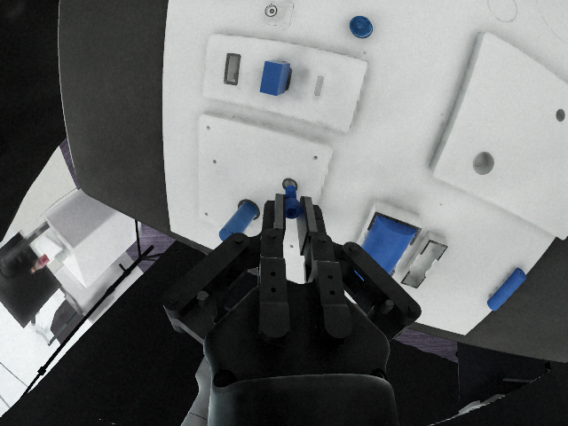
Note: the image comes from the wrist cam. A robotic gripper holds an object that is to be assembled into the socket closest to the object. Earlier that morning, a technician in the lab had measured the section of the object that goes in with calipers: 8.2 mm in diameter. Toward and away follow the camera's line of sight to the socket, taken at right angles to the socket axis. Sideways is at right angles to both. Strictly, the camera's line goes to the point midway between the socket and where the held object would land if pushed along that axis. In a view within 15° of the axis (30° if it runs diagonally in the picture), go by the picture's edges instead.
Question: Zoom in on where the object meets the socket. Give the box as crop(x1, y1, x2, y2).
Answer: crop(230, 150, 330, 250)
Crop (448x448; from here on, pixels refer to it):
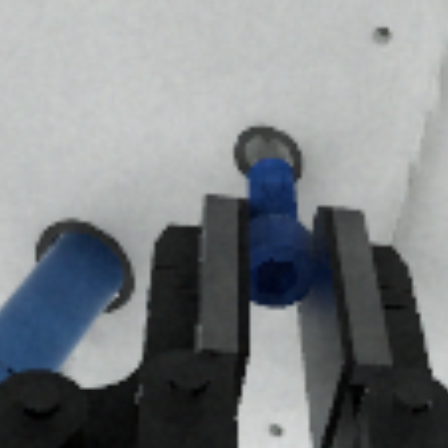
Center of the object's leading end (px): [270, 175]
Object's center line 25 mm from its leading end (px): [274, 263]
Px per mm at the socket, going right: 5.7
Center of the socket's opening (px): [267, 158]
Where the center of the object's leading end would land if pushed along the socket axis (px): [278, 164]
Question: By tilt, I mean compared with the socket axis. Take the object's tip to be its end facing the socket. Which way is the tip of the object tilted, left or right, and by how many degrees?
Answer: Left, 18.4 degrees
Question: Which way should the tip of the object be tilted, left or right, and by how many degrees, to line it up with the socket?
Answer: Right, 18.4 degrees
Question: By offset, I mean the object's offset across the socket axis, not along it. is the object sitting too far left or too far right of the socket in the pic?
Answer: too far right
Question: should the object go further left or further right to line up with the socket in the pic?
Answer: further left
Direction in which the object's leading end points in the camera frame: [0.00, -0.62, 0.79]
